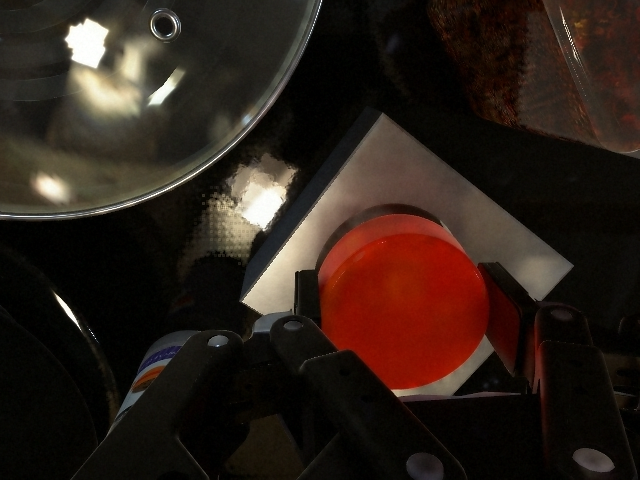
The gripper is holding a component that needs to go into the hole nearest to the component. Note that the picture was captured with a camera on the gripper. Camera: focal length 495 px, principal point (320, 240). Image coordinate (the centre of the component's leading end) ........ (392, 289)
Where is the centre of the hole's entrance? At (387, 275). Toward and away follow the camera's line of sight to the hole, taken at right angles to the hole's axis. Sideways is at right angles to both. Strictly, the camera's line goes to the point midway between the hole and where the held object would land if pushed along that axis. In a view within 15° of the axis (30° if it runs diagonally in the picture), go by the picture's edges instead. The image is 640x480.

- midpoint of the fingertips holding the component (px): (394, 289)
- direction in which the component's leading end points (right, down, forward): [-0.03, -0.32, 0.95]
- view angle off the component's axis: 26.4°
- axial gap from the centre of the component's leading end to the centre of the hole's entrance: 12.9 mm
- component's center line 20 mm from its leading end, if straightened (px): (404, 314)
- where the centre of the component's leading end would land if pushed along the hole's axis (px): (385, 275)

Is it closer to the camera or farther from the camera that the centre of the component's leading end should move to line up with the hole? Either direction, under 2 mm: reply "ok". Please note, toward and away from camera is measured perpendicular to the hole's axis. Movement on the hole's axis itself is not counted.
ok

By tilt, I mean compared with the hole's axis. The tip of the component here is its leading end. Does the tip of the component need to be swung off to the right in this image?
No.

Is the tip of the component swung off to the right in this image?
Yes.
